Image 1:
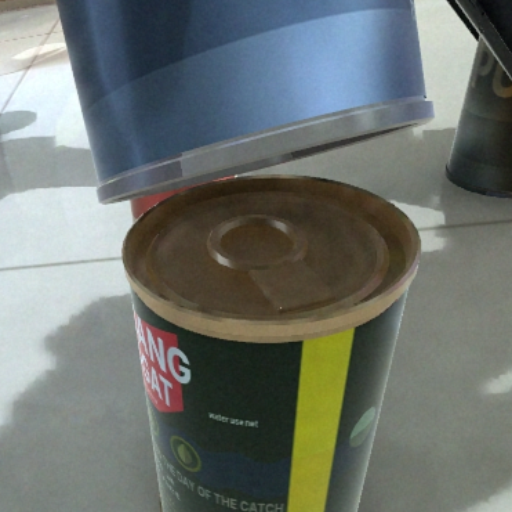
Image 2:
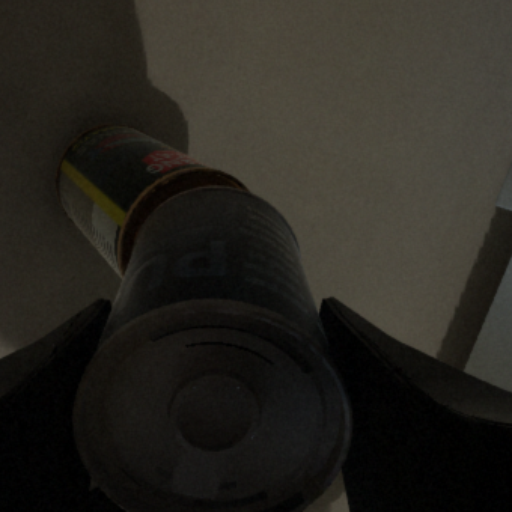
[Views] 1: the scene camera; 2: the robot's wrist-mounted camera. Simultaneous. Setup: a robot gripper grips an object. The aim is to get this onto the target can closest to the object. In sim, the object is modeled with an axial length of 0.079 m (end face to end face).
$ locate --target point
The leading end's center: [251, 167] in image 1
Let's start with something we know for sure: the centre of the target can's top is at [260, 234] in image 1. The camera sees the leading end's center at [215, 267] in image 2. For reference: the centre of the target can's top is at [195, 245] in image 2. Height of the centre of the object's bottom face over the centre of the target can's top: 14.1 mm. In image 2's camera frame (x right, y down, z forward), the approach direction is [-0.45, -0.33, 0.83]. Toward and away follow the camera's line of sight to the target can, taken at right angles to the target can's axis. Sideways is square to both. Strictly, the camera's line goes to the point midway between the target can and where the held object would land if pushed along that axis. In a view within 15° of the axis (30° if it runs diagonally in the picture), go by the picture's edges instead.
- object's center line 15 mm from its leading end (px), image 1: [235, 77]
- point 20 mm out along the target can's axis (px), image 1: [263, 129]
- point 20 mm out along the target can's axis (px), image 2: [223, 267]
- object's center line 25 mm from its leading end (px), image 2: [214, 302]
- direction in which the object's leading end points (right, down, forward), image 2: [0.02, -0.35, 0.94]
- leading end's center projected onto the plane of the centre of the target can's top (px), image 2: [196, 252]
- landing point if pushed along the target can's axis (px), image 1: [250, 239]

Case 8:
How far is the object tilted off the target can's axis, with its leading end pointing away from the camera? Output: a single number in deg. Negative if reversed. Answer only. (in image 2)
22

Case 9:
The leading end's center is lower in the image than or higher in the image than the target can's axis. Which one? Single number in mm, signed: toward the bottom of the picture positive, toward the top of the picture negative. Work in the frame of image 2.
1.3

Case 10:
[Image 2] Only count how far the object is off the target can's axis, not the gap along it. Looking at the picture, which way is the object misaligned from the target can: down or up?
Down

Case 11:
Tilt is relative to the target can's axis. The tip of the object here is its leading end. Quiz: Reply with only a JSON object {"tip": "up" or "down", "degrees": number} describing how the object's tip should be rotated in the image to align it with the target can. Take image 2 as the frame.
{"tip": "down", "degrees": 18}

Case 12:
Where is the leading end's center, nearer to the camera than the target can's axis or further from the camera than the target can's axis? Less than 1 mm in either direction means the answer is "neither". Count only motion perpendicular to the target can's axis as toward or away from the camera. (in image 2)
further

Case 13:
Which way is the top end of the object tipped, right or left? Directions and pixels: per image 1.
It's tipped left.

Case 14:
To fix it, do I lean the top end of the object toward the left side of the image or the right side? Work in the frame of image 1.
Right side
